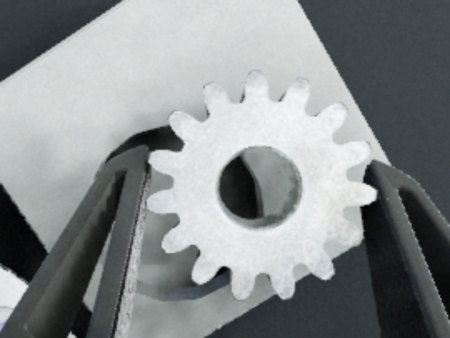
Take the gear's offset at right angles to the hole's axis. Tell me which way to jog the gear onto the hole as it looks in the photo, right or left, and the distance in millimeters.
Left, 17.1 millimeters
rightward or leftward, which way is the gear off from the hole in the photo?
rightward
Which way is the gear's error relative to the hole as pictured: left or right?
Right
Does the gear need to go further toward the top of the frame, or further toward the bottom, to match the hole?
Further toward the bottom
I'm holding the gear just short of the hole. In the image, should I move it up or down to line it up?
down
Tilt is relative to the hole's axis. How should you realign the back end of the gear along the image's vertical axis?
Tilt it down
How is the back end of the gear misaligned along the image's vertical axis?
Tilted up
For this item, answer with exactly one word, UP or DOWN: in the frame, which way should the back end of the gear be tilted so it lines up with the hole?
DOWN
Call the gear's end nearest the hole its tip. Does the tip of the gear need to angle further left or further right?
Further left
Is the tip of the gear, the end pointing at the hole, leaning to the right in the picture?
Yes
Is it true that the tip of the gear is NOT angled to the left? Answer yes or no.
yes
